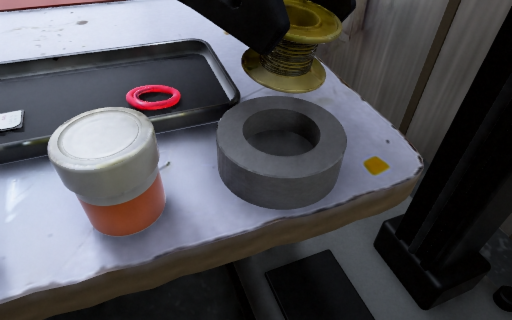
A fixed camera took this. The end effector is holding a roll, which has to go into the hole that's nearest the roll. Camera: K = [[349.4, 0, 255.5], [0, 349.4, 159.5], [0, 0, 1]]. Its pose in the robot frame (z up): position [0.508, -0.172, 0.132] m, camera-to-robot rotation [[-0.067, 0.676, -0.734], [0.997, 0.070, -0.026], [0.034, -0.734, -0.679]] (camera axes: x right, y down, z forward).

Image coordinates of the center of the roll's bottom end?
(283, 68)
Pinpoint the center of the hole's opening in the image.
(281, 130)
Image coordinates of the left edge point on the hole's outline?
(242, 126)
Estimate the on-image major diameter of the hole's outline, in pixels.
78
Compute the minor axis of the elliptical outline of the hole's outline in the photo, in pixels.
47
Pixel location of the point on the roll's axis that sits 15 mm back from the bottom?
(292, 30)
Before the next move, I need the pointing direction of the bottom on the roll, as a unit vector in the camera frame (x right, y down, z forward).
[-0.16, 0.68, 0.71]
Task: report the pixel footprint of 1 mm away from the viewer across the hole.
1.5
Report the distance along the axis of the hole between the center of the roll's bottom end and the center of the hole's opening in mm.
27.1 mm
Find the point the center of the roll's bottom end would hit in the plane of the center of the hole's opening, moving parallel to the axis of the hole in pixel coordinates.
(277, 126)
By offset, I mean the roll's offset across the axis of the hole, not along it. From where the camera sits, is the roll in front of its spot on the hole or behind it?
behind
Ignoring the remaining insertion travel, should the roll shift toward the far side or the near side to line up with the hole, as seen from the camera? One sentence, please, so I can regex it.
It should shift toward the near side.
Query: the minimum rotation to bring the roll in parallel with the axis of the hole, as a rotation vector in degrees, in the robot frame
[7, -3, 0]
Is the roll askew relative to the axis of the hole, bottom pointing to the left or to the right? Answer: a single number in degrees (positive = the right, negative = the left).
-8
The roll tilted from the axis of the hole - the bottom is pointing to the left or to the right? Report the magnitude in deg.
8 degrees left
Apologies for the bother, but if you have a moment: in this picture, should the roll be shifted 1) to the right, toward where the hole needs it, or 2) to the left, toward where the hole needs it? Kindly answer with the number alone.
1
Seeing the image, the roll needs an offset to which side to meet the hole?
The right
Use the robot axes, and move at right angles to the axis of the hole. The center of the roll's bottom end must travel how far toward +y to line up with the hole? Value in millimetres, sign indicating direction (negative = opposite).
1.6
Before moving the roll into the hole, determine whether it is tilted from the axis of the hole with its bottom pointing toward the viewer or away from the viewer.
away
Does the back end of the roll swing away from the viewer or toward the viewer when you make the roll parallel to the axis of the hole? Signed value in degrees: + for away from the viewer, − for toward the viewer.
3
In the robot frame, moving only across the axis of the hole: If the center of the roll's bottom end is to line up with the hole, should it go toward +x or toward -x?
+x
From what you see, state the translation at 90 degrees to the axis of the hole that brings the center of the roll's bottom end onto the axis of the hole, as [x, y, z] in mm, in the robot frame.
[2.3, 1.6, 0.0]
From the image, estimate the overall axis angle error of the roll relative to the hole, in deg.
8
